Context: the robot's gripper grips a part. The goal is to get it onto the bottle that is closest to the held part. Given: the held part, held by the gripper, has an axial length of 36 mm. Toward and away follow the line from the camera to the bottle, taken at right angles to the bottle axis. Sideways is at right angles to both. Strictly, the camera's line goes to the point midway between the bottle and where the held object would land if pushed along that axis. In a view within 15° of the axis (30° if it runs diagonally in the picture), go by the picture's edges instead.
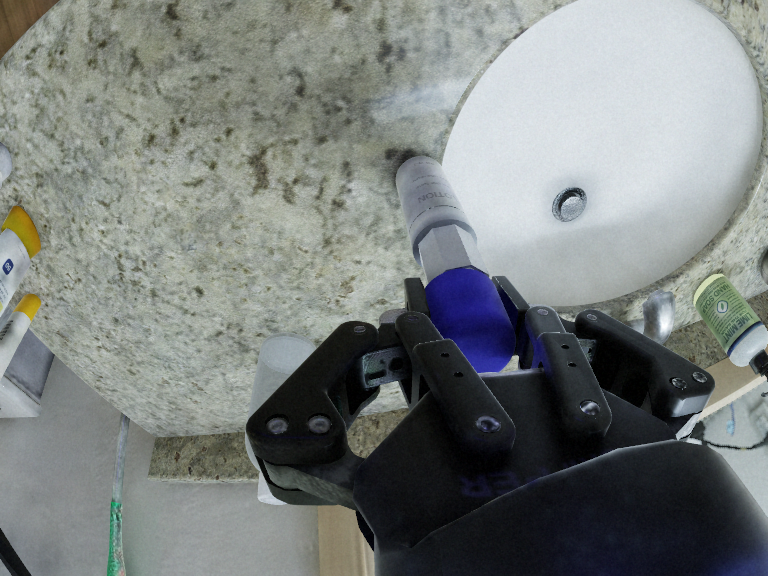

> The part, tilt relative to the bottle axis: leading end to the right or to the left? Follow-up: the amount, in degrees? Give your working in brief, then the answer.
Leading end at [458, 303]
30 mm back along its center line: [472, 348]
If it were straight, that would be at [475, 356]
The difference has a component of 1.1 px to the left
At about 2.55 px/mm, that's 1.1 / 2.55 = 0.4 mm
Its rear end leans asin(0.4 / 30) = 1° that way, so its leading end points to the right
=> 1 degree right

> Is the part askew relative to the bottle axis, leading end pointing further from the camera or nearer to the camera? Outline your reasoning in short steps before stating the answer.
Leading end at [458, 303]
30 mm back along its center line: [472, 348]
If it were straight, that would be at [475, 356]
The difference has a component of 7.9 px nearer to the camera
At about 1.41 px/mm, that's 7.9 / 1.41 = 5.6 mm
Its rear end leans asin(5.6 / 30) = 11° that way, so its leading end points further from the camera
=> further

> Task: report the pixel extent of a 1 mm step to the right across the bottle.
2.1

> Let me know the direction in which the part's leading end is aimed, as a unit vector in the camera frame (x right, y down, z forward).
[-0.01, -0.55, 0.84]

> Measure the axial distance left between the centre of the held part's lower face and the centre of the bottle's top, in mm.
7.9

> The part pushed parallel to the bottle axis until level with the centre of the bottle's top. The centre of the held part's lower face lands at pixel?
[454, 291]

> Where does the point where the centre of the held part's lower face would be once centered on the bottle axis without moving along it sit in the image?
[464, 302]
